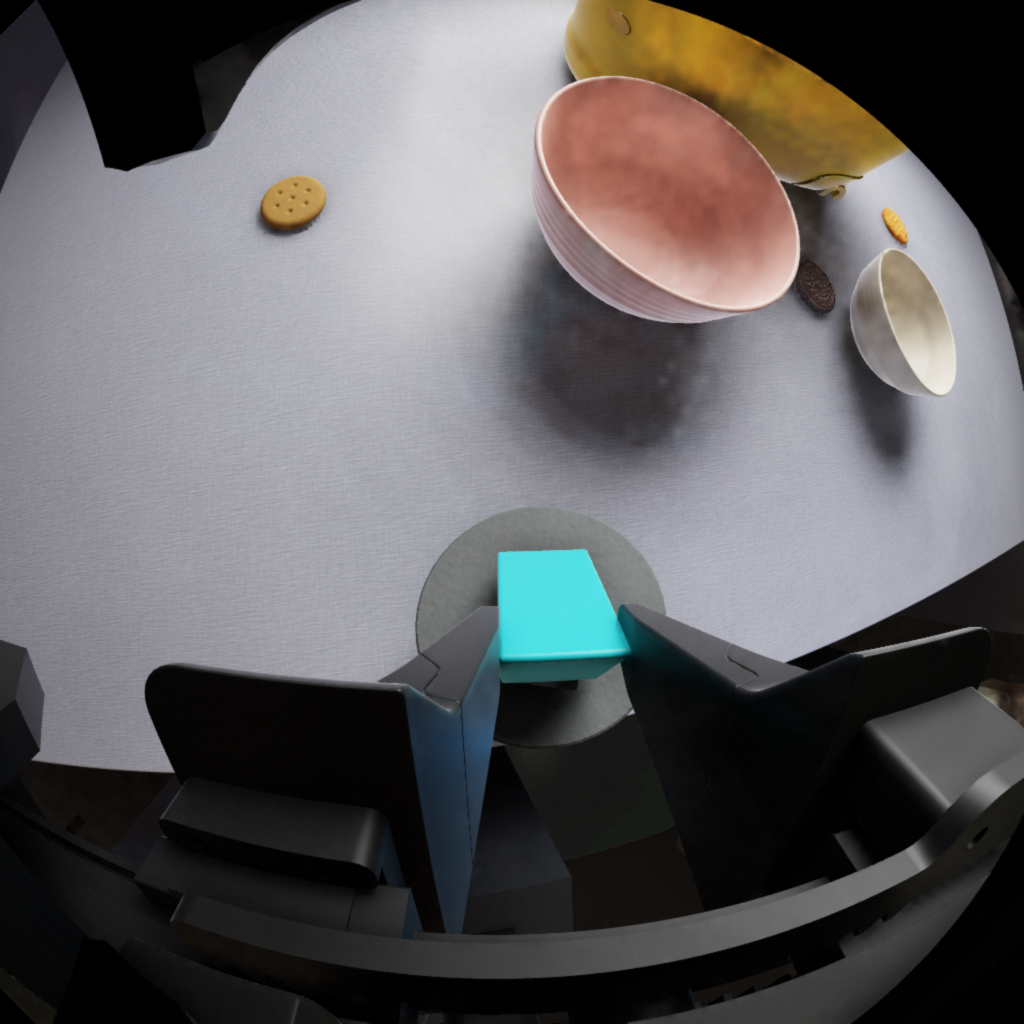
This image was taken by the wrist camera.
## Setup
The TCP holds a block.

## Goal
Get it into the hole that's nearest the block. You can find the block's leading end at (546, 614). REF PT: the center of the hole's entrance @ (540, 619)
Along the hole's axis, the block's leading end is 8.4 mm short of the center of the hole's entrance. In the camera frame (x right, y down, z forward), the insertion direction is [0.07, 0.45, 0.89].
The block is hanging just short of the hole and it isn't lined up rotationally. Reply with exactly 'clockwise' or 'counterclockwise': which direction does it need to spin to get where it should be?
clockwise
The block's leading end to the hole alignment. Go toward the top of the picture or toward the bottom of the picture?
up
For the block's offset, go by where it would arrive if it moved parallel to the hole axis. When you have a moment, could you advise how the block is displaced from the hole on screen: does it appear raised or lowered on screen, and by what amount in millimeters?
Lowered, 0.6 mm
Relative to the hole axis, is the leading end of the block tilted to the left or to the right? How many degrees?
left, 5°
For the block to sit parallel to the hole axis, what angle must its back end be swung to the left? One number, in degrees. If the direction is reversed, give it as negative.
+5
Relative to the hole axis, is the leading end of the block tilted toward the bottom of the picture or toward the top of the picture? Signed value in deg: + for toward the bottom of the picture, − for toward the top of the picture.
+1
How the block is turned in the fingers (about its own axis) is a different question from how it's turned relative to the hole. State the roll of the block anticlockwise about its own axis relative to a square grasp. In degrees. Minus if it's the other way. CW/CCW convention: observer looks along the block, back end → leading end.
+1
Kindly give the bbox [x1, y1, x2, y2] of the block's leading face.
[497, 550, 598, 683]
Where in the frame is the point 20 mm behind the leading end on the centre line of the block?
(552, 594)
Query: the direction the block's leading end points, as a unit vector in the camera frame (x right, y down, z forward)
[-0.01, 0.46, 0.89]
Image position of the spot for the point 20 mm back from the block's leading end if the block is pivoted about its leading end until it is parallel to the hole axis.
(545, 595)
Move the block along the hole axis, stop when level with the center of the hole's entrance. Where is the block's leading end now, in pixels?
(546, 621)
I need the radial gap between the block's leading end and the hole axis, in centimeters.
0.20 cm
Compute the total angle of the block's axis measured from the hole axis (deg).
5°
